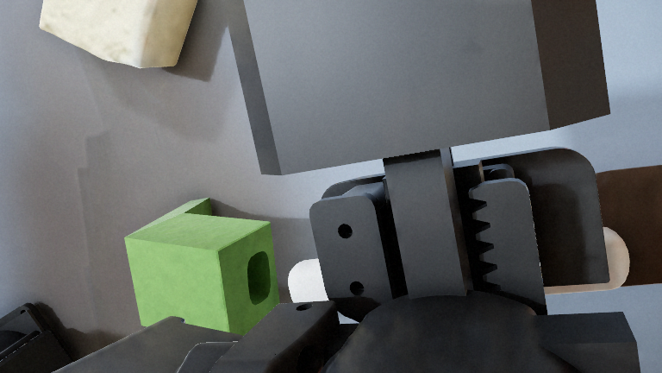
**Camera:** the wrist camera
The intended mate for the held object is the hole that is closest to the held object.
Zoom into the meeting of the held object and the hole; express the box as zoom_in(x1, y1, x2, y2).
zoom_in(230, 230, 340, 340)
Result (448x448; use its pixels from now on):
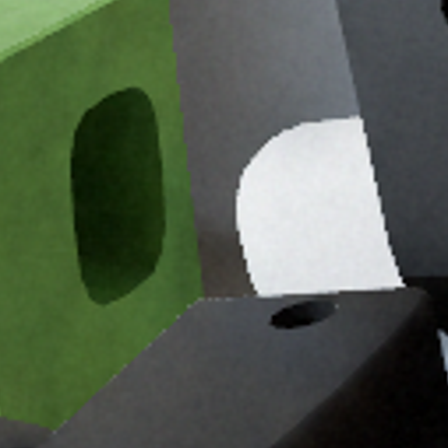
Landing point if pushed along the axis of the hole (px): x=155, y=220
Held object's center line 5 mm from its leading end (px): x=296, y=232
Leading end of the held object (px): x=249, y=236
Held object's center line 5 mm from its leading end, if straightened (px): x=293, y=244
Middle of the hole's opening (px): x=119, y=195
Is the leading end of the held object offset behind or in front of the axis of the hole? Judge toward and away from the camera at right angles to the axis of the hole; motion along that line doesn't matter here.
Behind
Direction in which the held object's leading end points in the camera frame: [-0.93, 0.15, 0.33]
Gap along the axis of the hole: 11.1 mm
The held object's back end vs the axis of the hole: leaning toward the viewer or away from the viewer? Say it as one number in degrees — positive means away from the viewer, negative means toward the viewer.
+6
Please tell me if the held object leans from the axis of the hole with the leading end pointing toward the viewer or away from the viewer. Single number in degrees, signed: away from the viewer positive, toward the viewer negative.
-6
